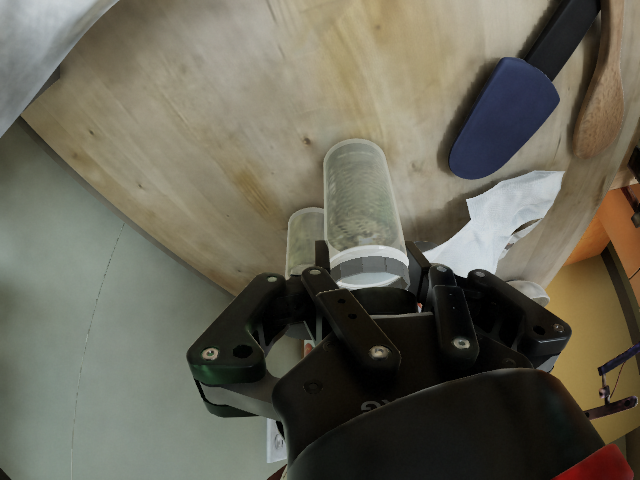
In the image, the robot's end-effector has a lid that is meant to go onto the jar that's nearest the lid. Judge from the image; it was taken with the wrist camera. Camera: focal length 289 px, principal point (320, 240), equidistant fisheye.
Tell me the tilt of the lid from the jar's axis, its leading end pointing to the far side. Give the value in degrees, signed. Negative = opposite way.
1
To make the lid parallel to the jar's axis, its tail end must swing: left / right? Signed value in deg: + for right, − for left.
0
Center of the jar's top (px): (368, 290)
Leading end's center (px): (370, 307)
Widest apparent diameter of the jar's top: 82 px
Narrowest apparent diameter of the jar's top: 34 px
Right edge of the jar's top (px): (409, 285)
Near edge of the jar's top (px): (366, 271)
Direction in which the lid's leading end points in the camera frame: [-0.01, -0.81, 0.58]
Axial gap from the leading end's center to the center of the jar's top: 0.82 cm
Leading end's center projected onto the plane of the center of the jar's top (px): (368, 293)
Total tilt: 1 degree
